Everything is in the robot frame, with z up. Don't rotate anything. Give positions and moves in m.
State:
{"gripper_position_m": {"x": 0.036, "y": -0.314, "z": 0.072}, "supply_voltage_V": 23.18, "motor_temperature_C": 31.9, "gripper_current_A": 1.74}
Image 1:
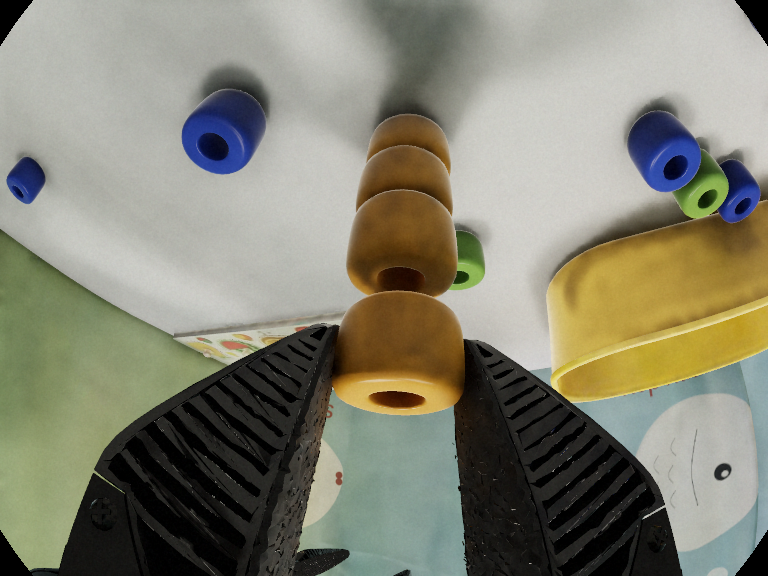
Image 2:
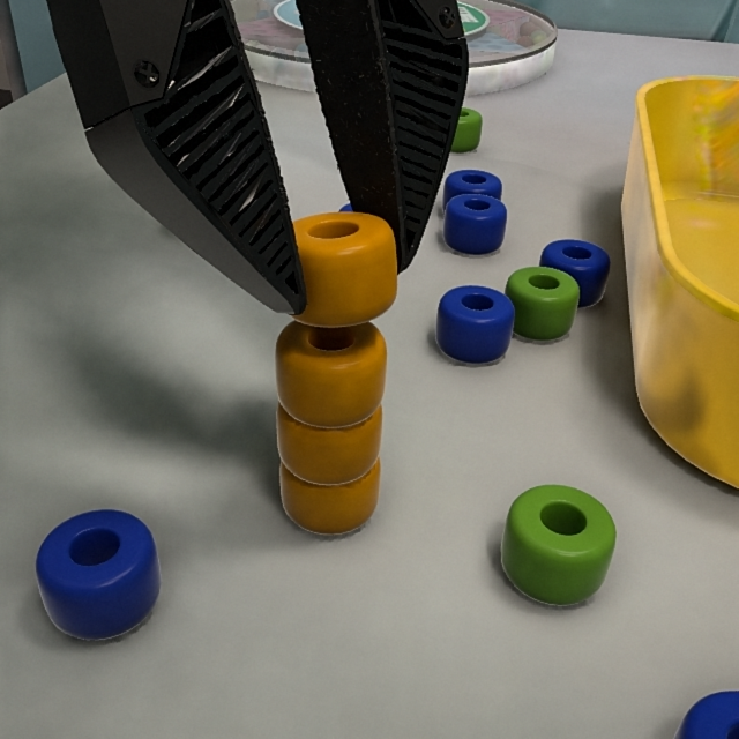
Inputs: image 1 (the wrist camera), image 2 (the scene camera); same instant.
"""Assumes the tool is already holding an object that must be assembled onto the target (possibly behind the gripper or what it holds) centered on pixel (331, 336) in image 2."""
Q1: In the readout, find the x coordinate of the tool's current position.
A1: 0.036 m
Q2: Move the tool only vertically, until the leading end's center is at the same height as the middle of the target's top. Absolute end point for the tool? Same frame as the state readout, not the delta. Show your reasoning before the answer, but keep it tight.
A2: Now at {"x": 0.036, "y": -0.314, "z": 0.072}
Move by {"x": 0.000, "y": 0.000, "z": -0.010}
x: 0.036 + 0.000 = 0.036
y: -0.314 + 0.000 = -0.314
z: 0.072 - 0.010 = 0.062
Answer: {"x": 0.036, "y": -0.314, "z": 0.062}
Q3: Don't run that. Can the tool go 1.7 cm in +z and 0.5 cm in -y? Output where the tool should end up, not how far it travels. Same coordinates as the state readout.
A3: {"x": 0.036, "y": -0.319, "z": 0.089}
